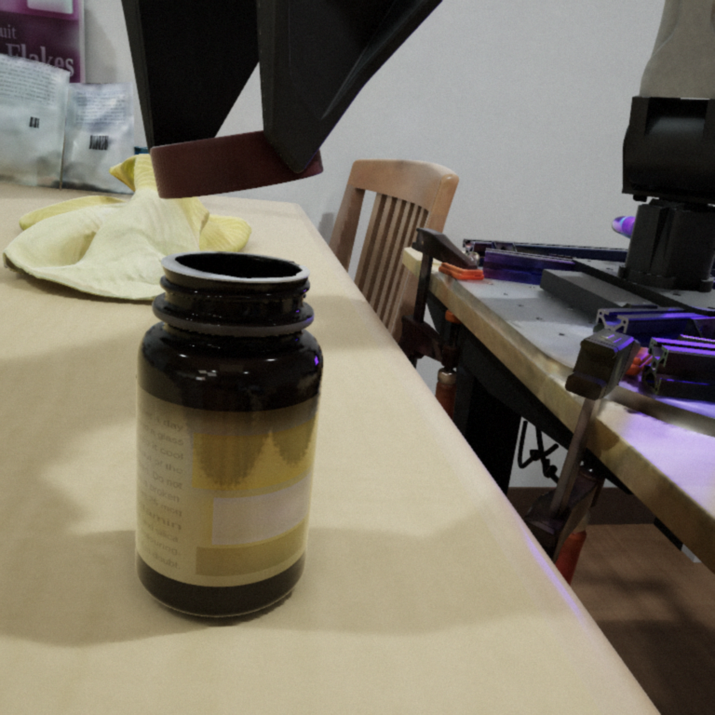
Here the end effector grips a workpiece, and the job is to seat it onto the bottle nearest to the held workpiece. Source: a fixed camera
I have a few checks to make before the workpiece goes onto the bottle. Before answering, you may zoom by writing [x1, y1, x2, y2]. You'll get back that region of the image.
[70, 80, 320, 330]
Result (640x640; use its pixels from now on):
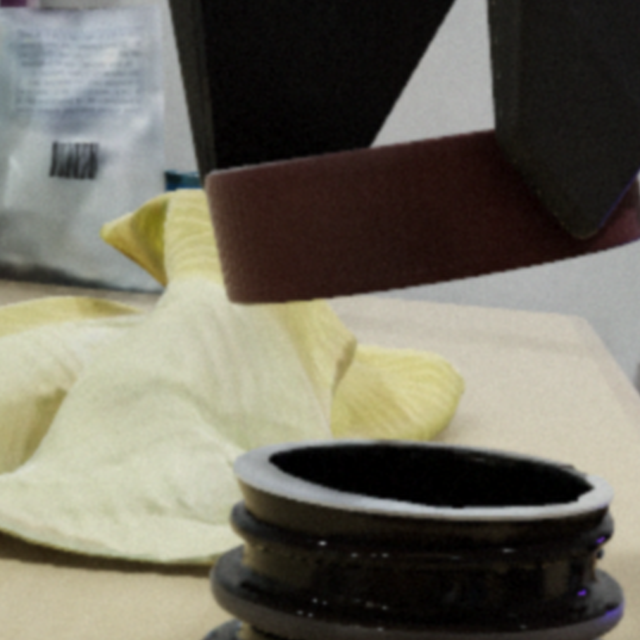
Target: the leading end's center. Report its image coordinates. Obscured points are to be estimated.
(441, 266)
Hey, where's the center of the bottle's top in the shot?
(427, 471)
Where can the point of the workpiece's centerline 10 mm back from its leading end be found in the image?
(420, 158)
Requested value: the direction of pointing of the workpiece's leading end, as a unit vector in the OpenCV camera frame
[0.14, 0.93, 0.34]
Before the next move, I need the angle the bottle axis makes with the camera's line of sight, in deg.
79.5
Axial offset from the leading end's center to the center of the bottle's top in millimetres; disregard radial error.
18.8 mm
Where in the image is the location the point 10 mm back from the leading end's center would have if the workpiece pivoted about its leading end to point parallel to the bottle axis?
(446, 157)
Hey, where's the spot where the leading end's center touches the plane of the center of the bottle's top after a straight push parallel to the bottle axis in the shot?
(431, 459)
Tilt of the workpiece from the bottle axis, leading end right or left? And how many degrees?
14.2° right
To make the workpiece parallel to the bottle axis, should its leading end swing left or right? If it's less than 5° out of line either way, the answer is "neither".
Left
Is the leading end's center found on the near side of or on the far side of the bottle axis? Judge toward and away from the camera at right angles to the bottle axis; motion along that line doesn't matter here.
Far side
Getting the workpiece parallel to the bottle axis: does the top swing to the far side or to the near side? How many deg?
0.1° to the far side
